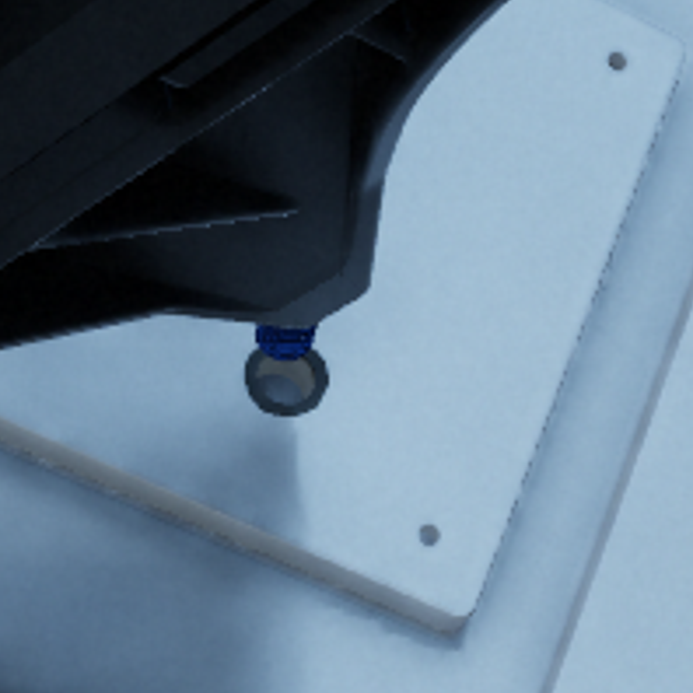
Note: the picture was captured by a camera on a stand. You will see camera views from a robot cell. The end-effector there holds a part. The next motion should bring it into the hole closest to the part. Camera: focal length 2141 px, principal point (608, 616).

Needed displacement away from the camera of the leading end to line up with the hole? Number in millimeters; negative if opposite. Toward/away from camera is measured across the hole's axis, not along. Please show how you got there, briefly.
Leading end at (284, 336), hole at (286, 376)
Gap along the axis ≈ 18.5 mm
Pushed straight in, it lands at (263, 383)
Its miss has a component of 15.7 px closer to the camera
Scale that way ≈ 6.13 px/mm
Offset = 15.7 / 6.13 = 2.6 mm
Answer: +2.6
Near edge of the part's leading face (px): (273, 360)
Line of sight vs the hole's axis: 24°
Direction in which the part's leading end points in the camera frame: [-0.25, 0.36, 0.90]
